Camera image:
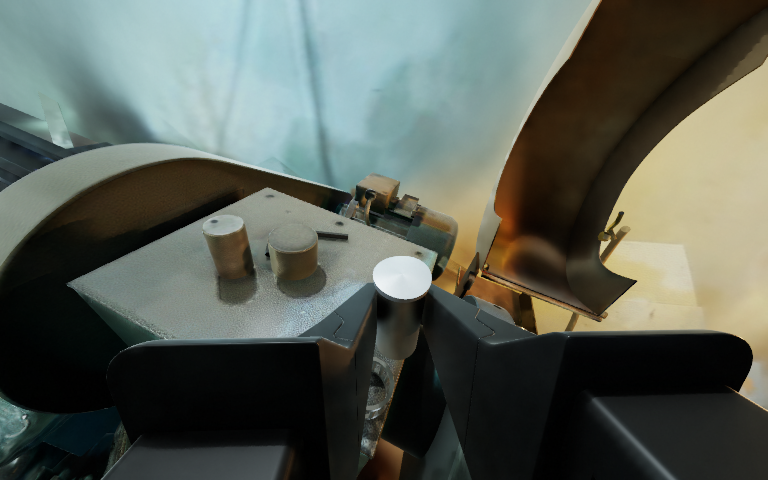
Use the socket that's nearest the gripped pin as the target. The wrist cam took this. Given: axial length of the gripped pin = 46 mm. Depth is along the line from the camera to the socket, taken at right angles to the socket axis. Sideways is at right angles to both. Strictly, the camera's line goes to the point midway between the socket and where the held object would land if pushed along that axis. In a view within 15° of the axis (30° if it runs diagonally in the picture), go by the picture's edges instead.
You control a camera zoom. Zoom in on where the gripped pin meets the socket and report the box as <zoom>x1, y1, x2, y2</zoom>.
<zoom>290, 220, 510, 440</zoom>
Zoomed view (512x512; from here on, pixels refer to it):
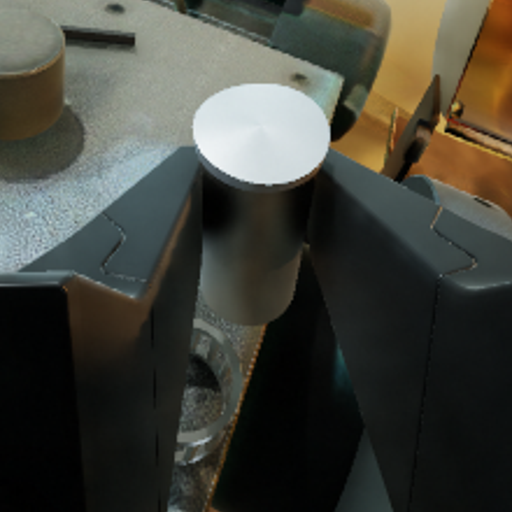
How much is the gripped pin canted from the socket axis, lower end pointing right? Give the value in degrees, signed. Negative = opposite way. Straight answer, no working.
9
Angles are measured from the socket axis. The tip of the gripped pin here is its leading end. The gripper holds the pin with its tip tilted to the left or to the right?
The tip is tilted to the right.
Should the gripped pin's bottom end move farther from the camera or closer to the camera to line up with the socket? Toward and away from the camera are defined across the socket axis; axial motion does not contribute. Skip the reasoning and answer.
Closer
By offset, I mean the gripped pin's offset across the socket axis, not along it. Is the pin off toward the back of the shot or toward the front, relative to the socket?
Toward the back
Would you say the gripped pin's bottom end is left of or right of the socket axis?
Right
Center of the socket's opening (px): (185, 375)
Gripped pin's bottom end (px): (247, 279)
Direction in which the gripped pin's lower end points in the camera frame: [-0.02, 0.79, 0.61]
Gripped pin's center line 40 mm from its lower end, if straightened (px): (299, 155)
